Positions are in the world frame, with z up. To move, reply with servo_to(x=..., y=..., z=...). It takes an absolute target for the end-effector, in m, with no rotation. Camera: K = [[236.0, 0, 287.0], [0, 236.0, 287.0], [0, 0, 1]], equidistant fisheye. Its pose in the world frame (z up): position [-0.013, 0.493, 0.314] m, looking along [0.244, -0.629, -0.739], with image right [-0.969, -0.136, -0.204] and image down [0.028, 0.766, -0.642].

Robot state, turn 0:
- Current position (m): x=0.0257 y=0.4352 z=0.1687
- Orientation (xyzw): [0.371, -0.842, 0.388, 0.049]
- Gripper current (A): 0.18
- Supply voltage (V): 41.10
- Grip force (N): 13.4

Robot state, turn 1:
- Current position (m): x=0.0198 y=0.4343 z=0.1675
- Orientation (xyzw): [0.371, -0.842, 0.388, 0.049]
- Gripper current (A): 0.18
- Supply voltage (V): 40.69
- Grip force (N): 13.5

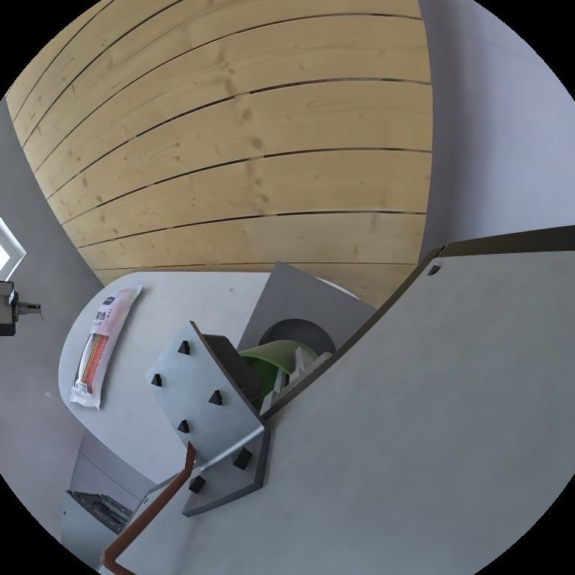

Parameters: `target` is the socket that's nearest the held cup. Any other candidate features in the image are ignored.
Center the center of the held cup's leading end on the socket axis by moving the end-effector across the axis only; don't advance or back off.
servo_to(x=0.0118, y=0.4206, z=0.1795)
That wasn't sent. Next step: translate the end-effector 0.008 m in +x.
servo_to(x=0.0278, y=0.4343, z=0.1675)
